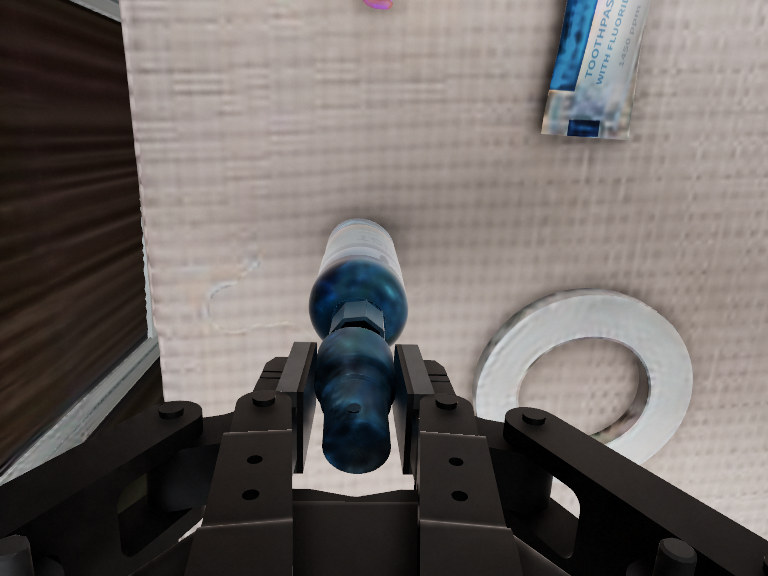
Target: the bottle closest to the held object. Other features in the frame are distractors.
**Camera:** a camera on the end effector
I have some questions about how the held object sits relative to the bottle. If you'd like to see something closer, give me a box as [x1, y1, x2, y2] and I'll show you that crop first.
[290, 270, 510, 490]
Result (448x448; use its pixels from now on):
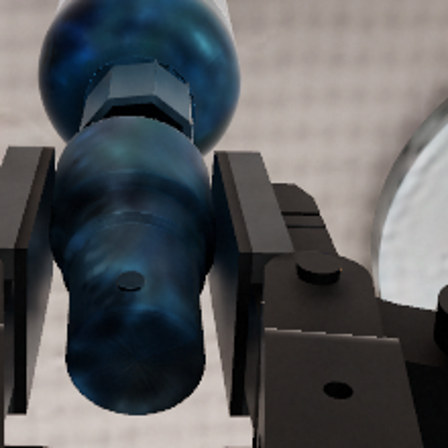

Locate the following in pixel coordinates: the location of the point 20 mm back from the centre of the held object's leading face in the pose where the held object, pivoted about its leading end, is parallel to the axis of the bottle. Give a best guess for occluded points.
[129, 239]

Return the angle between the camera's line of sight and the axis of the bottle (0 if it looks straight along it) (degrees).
23

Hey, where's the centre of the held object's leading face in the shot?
[133, 180]

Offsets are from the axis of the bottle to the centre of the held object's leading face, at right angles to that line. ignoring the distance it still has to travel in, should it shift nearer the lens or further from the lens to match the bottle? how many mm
nearer the lens, 4.6 mm

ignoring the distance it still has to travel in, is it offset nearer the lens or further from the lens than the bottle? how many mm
further from the lens, 4.6 mm

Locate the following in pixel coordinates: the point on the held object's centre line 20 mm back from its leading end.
[130, 256]

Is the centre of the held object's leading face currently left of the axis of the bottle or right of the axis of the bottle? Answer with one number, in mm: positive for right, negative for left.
-0.4

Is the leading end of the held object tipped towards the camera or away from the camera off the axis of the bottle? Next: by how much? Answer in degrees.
8° towards

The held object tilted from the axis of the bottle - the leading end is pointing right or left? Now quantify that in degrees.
1° left

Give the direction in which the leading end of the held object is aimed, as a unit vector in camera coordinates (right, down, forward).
[-0.03, -0.41, 0.91]

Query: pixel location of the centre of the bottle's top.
[137, 149]

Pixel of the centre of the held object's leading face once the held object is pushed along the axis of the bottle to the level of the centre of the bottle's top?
[133, 176]
